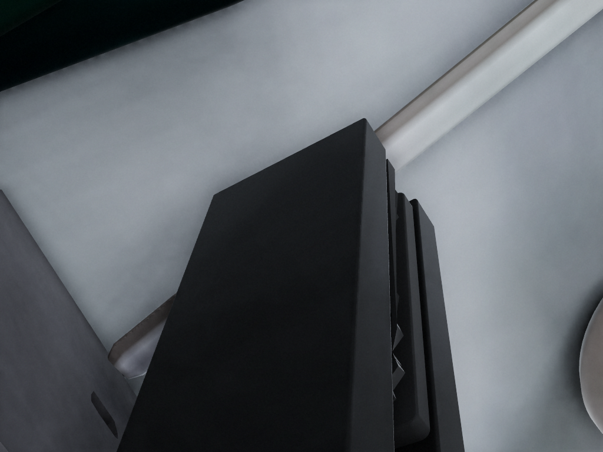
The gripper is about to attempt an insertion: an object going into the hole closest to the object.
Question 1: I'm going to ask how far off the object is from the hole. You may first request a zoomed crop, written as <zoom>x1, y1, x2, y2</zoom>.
<zoom>0, 232, 220, 452</zoom>
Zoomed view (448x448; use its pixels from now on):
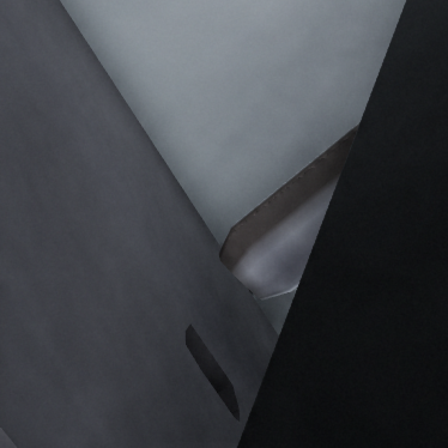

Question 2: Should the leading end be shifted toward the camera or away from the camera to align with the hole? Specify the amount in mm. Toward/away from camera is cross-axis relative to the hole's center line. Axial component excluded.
4 mm away

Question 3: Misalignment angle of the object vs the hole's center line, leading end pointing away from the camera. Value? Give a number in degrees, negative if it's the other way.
2

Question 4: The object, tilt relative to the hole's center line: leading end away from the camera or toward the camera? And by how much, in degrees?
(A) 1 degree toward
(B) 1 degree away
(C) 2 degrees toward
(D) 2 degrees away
D

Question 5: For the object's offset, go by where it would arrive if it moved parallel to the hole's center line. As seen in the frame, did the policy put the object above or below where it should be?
Above

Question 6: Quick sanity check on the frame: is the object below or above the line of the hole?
Above

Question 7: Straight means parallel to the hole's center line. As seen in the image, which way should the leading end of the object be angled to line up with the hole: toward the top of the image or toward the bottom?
top

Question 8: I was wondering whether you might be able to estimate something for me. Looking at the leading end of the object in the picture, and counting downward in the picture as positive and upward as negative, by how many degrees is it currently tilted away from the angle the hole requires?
+13°
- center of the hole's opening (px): [212, 370]
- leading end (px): [239, 272]
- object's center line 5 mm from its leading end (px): [288, 233]
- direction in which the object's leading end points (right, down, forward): [-0.78, 0.63, -0.07]
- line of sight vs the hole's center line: 75 degrees
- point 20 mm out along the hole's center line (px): [431, 261]
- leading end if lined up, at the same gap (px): [281, 336]
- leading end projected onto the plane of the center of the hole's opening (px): [168, 307]
